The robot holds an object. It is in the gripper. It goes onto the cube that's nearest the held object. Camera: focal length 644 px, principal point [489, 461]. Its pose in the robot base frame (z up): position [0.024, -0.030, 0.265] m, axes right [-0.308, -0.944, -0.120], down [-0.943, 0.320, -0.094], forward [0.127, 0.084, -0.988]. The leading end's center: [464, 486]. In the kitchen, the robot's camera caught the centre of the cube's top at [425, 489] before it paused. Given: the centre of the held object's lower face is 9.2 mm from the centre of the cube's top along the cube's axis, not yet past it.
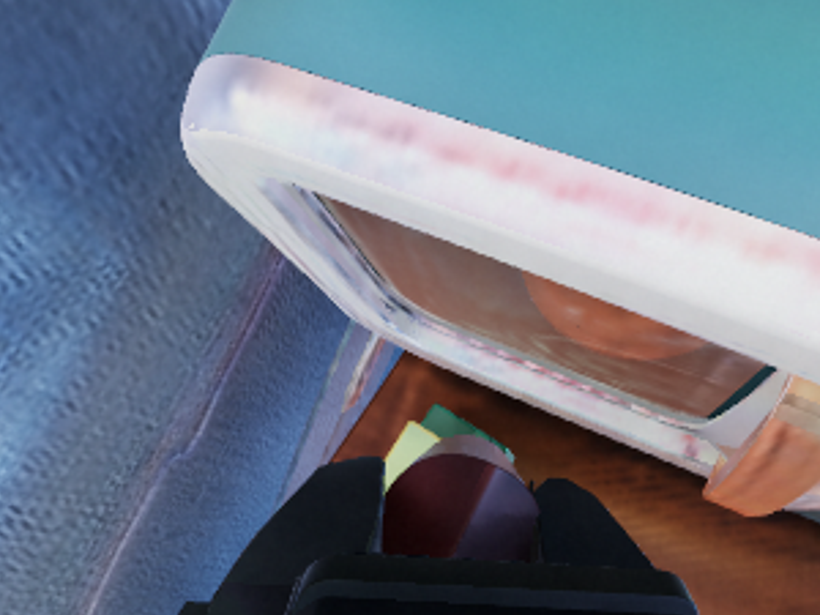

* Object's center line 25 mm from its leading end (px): [462, 499]
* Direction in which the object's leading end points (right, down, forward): [-0.02, -0.08, 1.00]
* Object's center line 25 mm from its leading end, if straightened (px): [446, 479]
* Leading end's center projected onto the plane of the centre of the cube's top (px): [469, 487]
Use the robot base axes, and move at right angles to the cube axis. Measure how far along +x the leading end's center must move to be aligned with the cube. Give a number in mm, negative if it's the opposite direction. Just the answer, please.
3.5
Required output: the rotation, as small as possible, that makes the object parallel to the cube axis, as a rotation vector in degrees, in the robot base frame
[-5, 12, 0]
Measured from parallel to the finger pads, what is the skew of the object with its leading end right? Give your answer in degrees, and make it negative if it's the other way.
3.5
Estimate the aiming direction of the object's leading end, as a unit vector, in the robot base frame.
[0.21, 0.08, -0.97]
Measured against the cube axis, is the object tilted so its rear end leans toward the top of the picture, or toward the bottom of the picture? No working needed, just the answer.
Down
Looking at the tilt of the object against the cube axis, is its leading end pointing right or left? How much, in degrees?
8.1° left
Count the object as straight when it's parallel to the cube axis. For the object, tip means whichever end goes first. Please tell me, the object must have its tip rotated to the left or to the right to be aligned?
To the right.
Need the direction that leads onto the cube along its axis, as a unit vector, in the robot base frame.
[0.00, 0.00, -1.00]
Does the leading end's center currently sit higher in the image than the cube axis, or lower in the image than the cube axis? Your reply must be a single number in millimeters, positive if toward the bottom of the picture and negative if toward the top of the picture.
-0.4
